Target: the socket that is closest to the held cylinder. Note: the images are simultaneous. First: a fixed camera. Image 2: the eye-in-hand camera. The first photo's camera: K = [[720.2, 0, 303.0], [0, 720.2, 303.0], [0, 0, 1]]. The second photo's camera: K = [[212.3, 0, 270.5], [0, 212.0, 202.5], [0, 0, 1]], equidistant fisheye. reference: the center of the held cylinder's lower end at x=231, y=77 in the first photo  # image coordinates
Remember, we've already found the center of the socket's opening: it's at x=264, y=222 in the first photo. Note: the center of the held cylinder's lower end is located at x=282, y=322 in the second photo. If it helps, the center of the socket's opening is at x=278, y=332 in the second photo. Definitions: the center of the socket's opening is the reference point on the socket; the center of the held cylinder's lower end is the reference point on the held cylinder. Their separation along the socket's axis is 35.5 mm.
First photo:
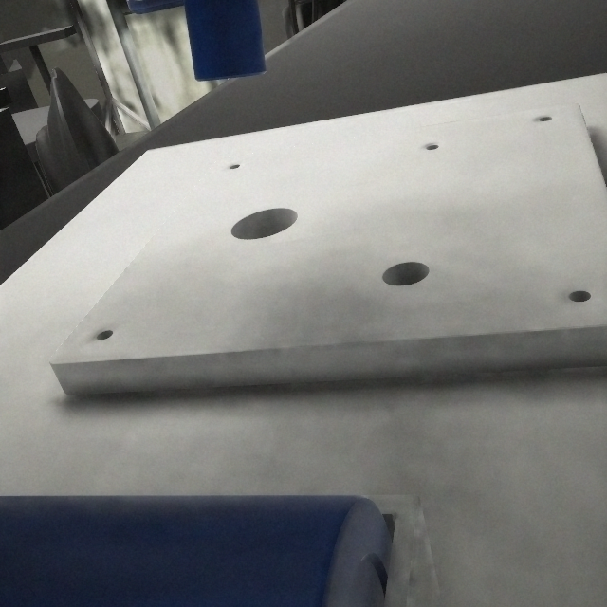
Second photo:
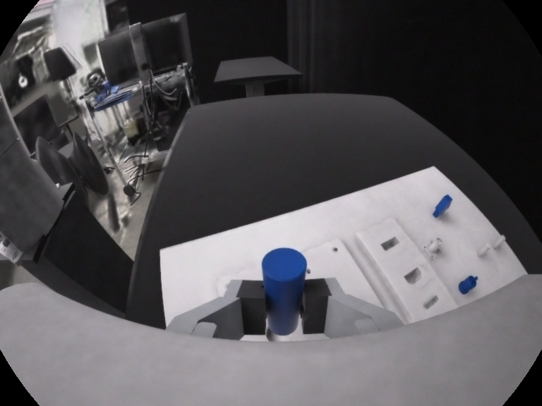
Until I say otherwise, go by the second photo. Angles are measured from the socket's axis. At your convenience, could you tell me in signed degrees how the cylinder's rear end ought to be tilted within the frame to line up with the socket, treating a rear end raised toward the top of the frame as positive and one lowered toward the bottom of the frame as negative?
-13°
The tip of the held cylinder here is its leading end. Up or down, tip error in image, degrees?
Down 13°
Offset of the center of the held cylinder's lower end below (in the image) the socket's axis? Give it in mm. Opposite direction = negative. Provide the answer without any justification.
0
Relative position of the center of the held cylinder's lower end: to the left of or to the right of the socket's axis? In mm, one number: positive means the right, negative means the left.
+2
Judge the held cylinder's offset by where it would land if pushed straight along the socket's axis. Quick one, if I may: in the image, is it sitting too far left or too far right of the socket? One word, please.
right
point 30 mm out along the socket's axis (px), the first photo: x=230, y=102
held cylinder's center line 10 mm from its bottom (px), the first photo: x=224, y=28
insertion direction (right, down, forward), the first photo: [0.23, 0.84, 0.49]
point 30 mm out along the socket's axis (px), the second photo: x=278, y=324
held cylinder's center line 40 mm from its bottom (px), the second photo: x=284, y=278
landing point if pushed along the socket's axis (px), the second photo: x=282, y=332
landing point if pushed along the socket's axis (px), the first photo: x=272, y=223
